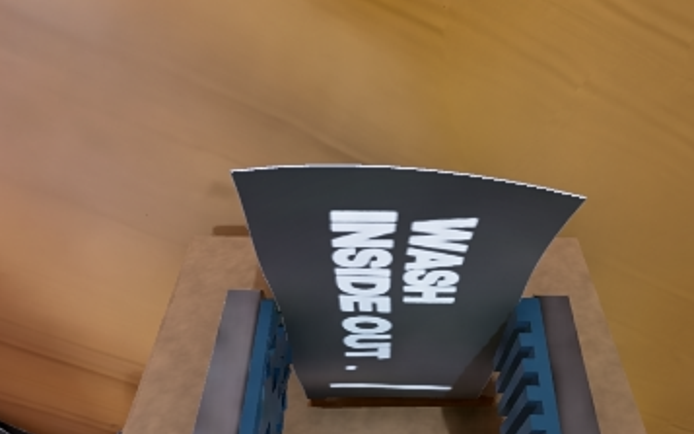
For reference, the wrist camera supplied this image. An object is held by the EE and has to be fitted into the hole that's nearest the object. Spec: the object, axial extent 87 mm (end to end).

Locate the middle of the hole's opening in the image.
(402, 398)
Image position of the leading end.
(392, 397)
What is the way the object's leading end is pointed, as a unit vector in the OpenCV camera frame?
[0.00, 0.62, 0.79]
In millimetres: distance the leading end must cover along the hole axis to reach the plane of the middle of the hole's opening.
0.3 mm
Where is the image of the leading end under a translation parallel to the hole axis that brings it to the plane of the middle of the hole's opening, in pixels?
(392, 398)
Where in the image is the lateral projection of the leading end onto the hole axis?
(402, 397)
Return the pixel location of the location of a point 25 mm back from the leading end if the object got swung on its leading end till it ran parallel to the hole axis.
(393, 336)
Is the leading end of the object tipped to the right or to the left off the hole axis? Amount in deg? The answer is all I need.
1 degree left
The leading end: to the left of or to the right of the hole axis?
left
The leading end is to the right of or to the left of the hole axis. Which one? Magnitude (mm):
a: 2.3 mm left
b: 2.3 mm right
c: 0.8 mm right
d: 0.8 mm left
a
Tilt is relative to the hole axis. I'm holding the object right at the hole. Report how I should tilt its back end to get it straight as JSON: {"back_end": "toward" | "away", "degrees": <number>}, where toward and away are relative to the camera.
{"back_end": "away", "degrees": 12}
